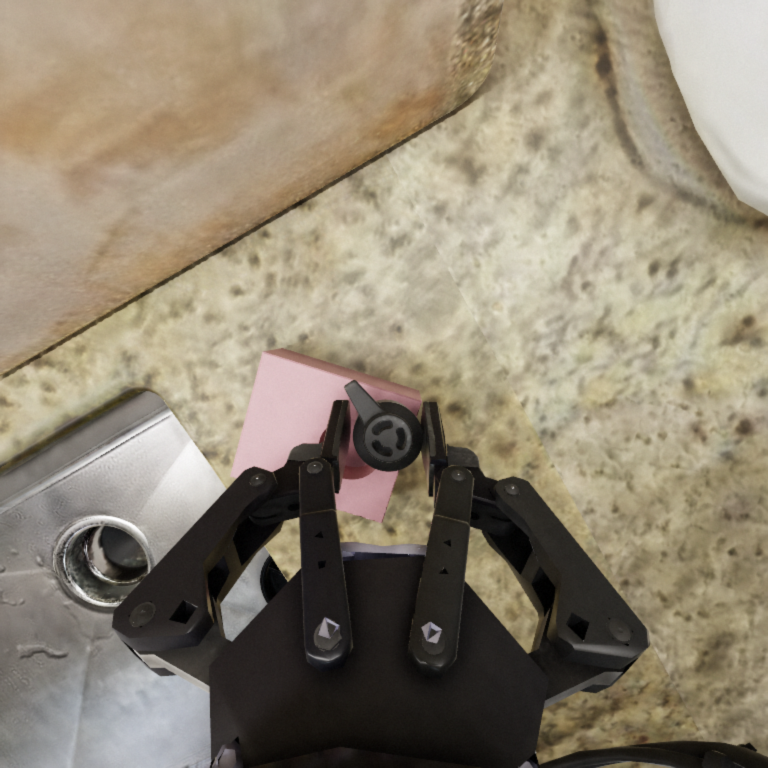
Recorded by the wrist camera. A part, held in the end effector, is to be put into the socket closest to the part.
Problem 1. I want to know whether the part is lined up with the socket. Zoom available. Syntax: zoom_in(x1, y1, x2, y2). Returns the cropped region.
zoom_in(250, 310, 510, 570)
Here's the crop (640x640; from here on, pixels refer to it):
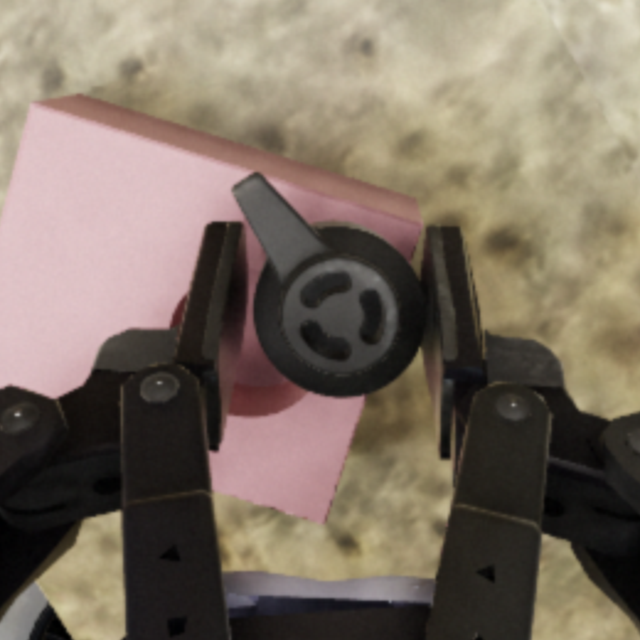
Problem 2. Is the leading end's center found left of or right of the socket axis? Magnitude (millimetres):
right, 14.7 mm
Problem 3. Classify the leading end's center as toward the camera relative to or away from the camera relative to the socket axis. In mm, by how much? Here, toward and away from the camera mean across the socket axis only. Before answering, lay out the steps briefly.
Leading end at (335, 296), socket at (247, 343)
Gap along the axis ≈ 3.3 mm
Pushed straight in, it lands at (336, 291)
Its miss has a component of 73.4 px toward the camera
Scale that way ≈ 4.73 px/mm
Offset = 73.4 / 4.73 = 15.5 mm
Answer: toward, 15.5 mm
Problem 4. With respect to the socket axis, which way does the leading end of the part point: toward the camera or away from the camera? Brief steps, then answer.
Leading end at (335, 296)
30 mm back along its center line: (343, 313)
If it were straight, that would be at (329, 340)
The difference has a component of 29.4 px toward the camera
At about 5.7 px/mm, that's 29.4 / 5.7 = 5.2 mm
Its rear end leans asin(5.2 / 30) = 10° that way, so its leading end points away from the camera
Answer: away
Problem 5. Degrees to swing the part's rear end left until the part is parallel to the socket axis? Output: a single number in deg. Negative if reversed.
+2
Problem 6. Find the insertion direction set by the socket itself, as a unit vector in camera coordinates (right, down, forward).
[0.04, -0.14, 0.99]
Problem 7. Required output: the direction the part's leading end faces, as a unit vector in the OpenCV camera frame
[-0.04, 0.02, 1.00]
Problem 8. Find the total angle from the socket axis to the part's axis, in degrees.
10 deg
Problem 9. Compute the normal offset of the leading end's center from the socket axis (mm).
21.4 mm
